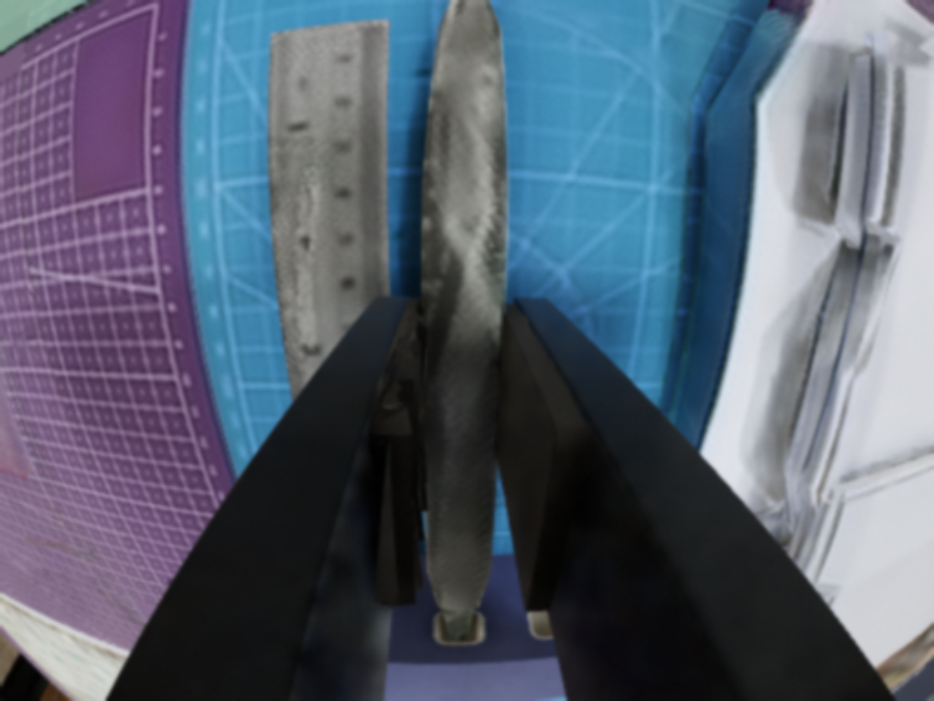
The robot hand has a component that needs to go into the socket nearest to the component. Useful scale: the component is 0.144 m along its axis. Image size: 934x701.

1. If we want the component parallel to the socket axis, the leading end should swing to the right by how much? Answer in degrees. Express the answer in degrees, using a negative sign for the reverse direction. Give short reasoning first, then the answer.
Leading end at (458, 640)
50 mm back along its center line: (459, 486)
If it were straight, that would be at (457, 506)
The difference has a component of 1.4 px to the right
At about 5.22 px/mm, that's 1.4 / 5.22 = 0.3 mm
Its back end leans asin(0.3 / 50) = 0° that way
Answer: 0
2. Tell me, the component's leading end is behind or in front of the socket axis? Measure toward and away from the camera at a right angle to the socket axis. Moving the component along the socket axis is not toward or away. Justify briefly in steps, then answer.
Leading end at (458, 640), socket at (459, 627)
Gap along the axis ≈ 0.4 mm
Pushed straight in, it lands at (458, 640)
Its miss has a component of 13.6 px toward the viewer
Scale that way ≈ 3.02 px/mm
Offset = 13.6 / 3.02 = 4.5 mm
Answer: In front
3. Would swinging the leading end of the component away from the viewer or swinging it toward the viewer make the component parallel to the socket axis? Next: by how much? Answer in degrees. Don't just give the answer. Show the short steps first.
If it were straight, the component would be seen about 30° from end-on
It's seen about 37° from end-on
Its back end leans 37 - 30 = 7° away from the viewer, so its leading end points toward the viewer
Answer: Away, 7°
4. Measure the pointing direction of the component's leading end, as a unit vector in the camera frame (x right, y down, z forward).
[-0.02, 0.97, 0.25]
